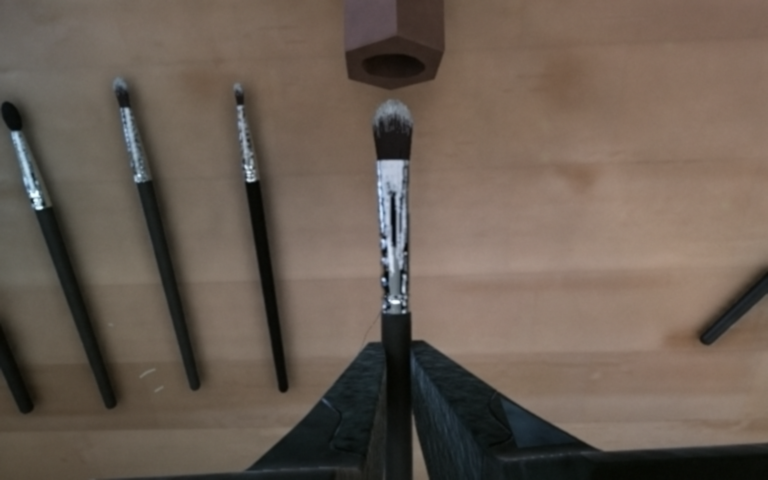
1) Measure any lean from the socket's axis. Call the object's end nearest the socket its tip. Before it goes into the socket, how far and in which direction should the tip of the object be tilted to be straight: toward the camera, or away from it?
8° away from the camera
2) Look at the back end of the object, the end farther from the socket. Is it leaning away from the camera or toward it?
Away
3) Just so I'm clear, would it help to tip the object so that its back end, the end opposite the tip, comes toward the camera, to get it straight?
Yes
